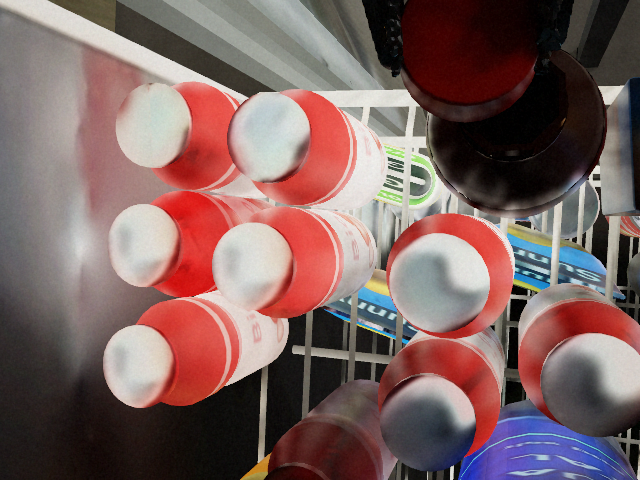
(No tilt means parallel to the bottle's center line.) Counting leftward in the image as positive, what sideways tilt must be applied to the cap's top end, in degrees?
5°
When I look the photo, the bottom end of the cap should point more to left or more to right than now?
right
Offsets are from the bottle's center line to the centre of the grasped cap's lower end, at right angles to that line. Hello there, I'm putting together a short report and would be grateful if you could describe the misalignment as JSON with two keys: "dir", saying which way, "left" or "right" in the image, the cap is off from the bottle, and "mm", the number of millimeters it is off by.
{"dir": "left", "mm": 10}
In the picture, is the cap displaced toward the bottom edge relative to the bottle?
No
